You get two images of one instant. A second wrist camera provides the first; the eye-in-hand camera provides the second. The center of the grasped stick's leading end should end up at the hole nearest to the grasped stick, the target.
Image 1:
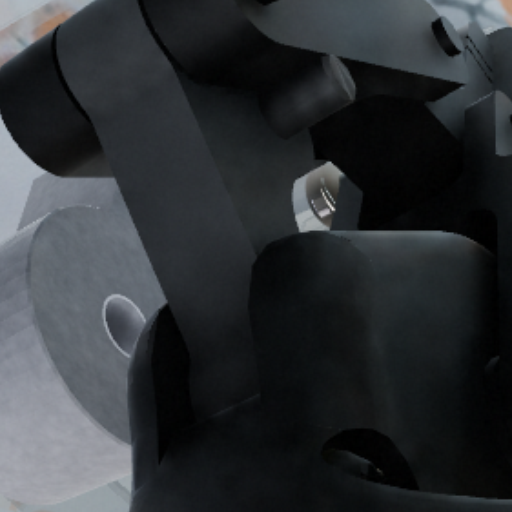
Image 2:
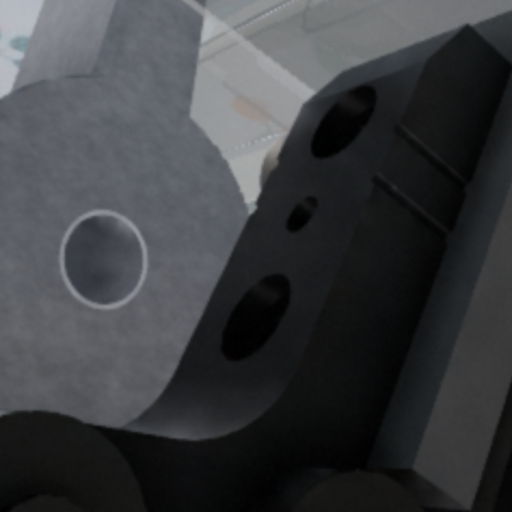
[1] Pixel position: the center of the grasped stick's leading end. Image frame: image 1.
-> [321, 201]

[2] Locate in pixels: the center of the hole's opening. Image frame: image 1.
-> [127, 326]

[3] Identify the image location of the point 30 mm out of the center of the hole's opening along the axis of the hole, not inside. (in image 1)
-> [246, 267]

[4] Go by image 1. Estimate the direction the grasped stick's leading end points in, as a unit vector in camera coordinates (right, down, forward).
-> [-0.81, 0.44, 0.39]

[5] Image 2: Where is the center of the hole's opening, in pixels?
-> [104, 259]

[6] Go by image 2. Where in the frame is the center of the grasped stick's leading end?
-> [300, 183]

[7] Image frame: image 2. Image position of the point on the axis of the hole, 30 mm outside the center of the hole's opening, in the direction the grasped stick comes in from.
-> [221, 235]

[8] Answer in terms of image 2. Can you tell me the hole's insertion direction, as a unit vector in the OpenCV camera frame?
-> [-0.58, 0.21, 0.79]

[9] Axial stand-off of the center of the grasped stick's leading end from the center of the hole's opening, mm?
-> 49.8 mm

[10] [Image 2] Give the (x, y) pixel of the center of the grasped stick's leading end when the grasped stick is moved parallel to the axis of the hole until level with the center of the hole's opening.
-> [87, 235]

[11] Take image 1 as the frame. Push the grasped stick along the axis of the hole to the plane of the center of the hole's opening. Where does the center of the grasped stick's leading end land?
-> [116, 308]

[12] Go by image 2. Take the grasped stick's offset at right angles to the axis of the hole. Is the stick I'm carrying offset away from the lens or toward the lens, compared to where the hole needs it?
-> It's offset toward the lens.

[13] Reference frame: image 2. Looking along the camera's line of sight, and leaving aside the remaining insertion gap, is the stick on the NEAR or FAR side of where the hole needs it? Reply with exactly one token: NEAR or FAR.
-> NEAR

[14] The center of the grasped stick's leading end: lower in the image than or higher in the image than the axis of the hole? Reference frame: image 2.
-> higher

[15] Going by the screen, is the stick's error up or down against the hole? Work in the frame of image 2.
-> The error is up on the screen.

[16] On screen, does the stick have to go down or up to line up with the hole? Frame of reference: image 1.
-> Down

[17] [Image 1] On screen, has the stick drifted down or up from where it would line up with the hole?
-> Up
